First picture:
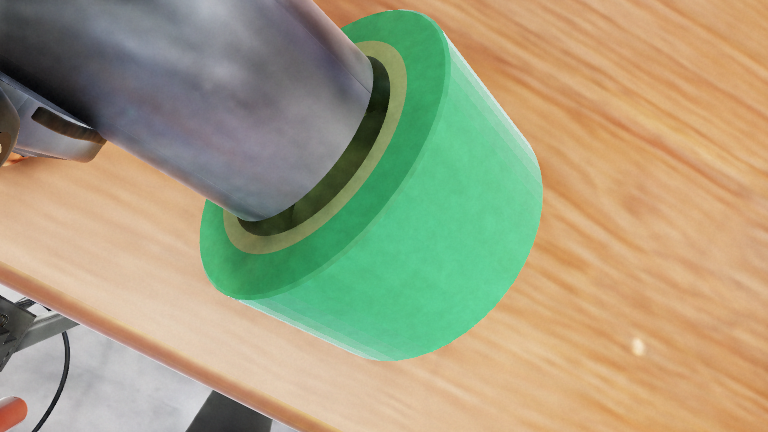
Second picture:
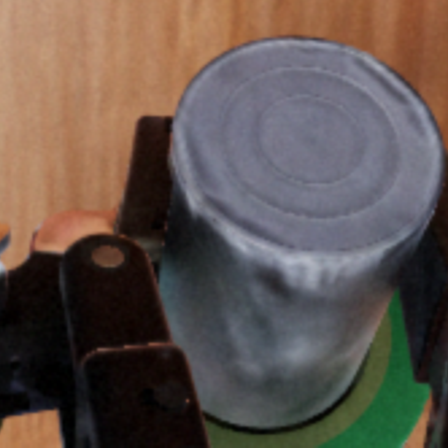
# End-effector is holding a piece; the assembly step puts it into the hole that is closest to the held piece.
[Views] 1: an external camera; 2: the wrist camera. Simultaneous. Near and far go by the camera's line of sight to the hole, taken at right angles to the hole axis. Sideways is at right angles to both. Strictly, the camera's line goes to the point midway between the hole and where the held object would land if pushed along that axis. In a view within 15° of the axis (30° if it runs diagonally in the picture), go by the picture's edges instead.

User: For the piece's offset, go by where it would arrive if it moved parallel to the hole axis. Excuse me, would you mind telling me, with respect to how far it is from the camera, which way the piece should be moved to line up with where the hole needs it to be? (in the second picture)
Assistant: Farther from the camera
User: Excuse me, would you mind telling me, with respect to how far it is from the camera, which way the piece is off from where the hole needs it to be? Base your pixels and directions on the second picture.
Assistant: Too near the camera
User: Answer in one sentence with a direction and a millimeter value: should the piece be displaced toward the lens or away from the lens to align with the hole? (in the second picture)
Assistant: It should be displaced 2.7 mm away from the lens.
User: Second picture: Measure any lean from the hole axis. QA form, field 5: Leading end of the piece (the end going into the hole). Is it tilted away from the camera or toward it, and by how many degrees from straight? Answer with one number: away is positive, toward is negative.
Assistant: -2°
